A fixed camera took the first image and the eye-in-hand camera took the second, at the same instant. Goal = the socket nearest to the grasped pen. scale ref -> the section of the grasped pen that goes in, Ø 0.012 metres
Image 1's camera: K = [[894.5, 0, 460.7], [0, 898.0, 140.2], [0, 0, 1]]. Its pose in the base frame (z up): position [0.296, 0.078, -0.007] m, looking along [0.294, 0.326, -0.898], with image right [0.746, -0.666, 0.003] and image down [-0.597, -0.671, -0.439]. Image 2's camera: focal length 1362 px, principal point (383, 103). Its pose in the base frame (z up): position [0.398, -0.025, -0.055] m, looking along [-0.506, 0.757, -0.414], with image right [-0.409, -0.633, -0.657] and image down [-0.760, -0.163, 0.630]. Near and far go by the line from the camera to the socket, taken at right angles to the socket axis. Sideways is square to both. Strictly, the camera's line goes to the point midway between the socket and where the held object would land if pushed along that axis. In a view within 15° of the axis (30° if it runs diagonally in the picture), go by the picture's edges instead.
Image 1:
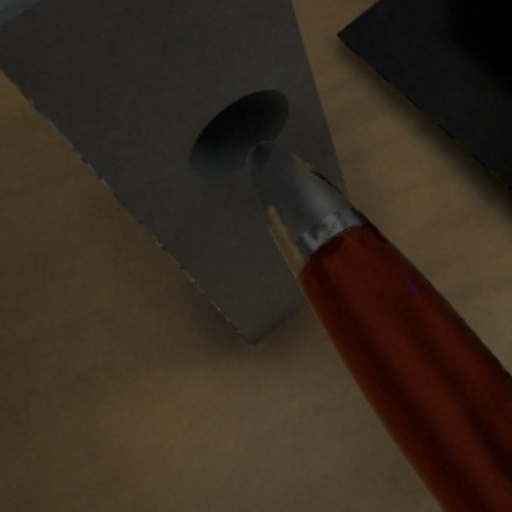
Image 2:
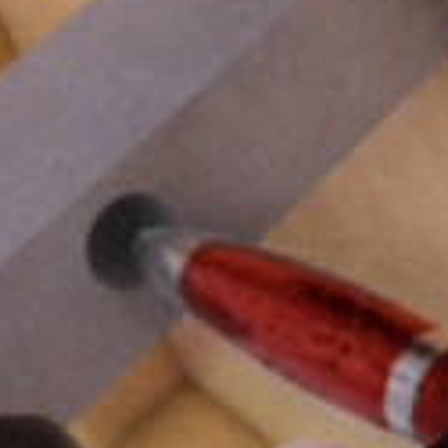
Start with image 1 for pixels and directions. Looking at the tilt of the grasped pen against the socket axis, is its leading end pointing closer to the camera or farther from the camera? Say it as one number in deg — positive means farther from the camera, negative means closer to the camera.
-1
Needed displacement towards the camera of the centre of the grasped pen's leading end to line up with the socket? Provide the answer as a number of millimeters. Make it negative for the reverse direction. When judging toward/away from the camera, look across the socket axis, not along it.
+0.4
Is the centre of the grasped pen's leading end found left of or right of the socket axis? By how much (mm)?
0.4 mm right
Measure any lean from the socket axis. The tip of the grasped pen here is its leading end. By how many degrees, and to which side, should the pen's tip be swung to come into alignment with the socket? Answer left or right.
4 degrees, left
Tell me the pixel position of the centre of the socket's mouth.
(241, 134)
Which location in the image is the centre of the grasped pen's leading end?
(259, 150)
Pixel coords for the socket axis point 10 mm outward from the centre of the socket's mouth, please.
(295, 197)
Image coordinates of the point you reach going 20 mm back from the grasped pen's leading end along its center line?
(364, 290)
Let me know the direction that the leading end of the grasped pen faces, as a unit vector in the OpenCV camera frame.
[-0.62, -0.72, 0.33]
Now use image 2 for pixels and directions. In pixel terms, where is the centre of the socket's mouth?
(132, 242)
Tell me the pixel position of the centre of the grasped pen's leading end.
(143, 243)
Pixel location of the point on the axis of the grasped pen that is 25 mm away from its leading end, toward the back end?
(260, 301)
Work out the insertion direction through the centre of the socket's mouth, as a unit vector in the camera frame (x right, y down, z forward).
[-0.63, -0.16, 0.76]
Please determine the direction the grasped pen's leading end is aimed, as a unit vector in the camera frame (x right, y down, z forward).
[-0.67, -0.20, 0.71]
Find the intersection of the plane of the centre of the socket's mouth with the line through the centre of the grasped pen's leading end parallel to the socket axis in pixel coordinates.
(132, 238)
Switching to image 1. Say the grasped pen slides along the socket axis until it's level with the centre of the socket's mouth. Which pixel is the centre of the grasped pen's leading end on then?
(244, 134)
